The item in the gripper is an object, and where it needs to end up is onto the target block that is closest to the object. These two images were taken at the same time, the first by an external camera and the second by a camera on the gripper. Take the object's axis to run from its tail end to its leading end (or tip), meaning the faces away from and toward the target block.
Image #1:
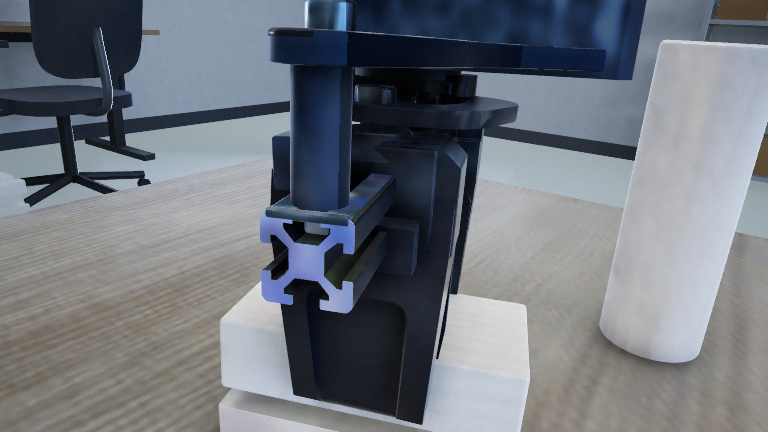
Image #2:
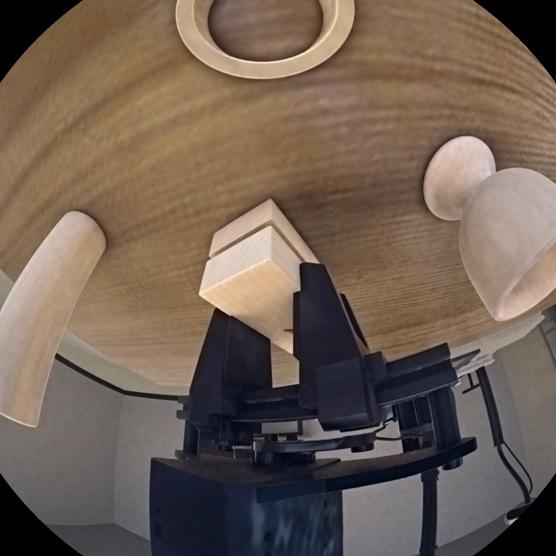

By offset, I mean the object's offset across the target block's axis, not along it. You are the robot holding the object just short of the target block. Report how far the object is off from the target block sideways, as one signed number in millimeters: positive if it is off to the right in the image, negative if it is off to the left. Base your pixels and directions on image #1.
+1.1 mm

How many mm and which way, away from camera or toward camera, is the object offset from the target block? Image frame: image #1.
1.5 mm toward the camera.
